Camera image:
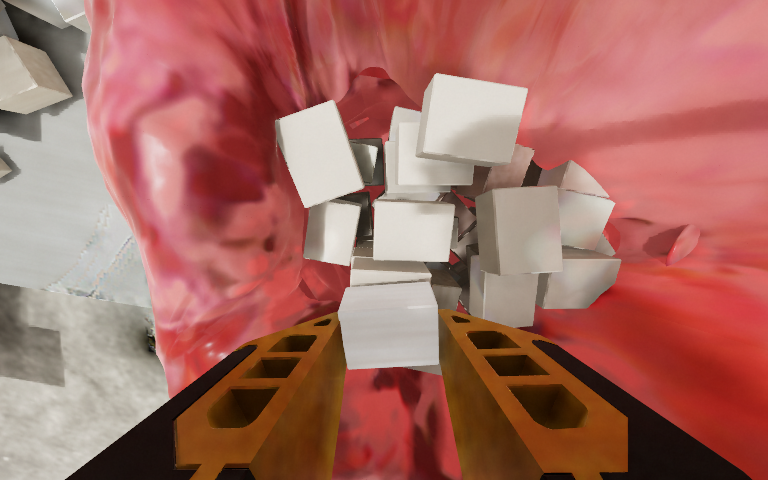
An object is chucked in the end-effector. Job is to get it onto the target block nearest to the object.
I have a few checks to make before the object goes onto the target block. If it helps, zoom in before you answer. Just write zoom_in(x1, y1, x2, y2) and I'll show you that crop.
zoom_in(320, 240, 470, 390)
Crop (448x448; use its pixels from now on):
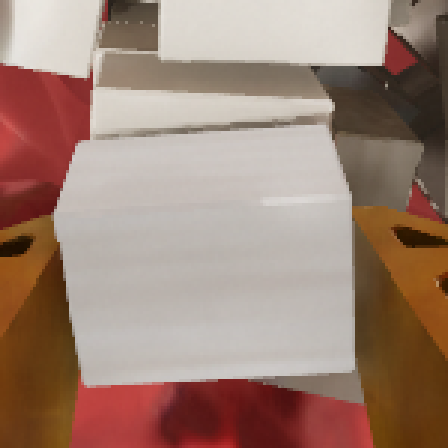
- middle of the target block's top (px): (207, 179)
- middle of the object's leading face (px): (208, 212)
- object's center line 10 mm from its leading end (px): (209, 257)
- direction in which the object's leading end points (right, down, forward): [0.02, -0.32, 0.95]
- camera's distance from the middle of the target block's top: 10.5 cm
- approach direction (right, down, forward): [-0.05, -0.25, 0.97]
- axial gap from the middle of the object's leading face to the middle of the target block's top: 2 mm
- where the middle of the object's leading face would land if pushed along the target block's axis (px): (207, 202)
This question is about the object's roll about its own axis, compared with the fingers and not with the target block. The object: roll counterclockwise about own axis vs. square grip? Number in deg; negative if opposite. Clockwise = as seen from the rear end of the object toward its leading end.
2
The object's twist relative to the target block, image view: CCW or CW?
CCW
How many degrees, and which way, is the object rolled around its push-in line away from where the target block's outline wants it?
10° counterclockwise.
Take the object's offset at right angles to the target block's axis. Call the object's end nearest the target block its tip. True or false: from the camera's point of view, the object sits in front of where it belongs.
False
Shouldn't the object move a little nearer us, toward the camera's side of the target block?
Yes
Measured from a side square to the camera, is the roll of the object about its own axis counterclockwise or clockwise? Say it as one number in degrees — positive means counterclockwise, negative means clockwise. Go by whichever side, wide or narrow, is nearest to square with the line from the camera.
4
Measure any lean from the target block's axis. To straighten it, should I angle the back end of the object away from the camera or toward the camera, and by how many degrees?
Toward the camera, 4 degrees
